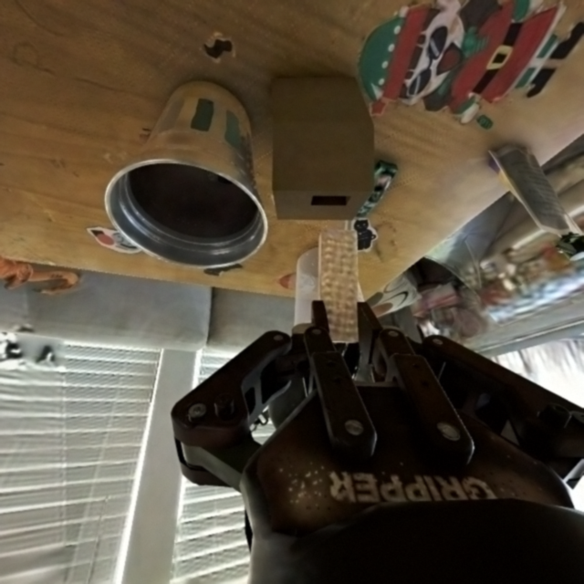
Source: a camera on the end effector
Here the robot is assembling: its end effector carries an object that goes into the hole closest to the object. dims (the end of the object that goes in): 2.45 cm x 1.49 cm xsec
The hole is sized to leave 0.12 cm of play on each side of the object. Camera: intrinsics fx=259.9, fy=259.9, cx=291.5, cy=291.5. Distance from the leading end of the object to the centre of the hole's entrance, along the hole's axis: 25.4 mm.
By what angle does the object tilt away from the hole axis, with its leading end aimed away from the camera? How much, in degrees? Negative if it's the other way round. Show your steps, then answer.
If it were straight, the object would be seen about 75° from end-on
It's seen about 65° from end-on
Its rear end leans 75 - 65 = 10° toward the camera, so its leading end points away from the camera
Answer: 10

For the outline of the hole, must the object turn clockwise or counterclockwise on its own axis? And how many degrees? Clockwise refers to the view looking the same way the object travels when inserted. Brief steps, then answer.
Across its leading end, its midline runs from [320, 233] to [354, 235]
Matched to the hole, that would run from [319, 233] to [354, 234]
So it's rolled about 1° clockwise
Answer: 1° counterclockwise
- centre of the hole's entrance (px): [330, 200]
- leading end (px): [337, 234]
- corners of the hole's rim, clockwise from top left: [312, 195], [351, 196], [346, 205], [310, 205]
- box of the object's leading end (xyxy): [318, 228, 357, 239]
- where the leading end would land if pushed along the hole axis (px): [337, 198]
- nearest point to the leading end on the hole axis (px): [330, 235]
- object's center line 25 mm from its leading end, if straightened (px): [337, 269]
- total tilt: 10°
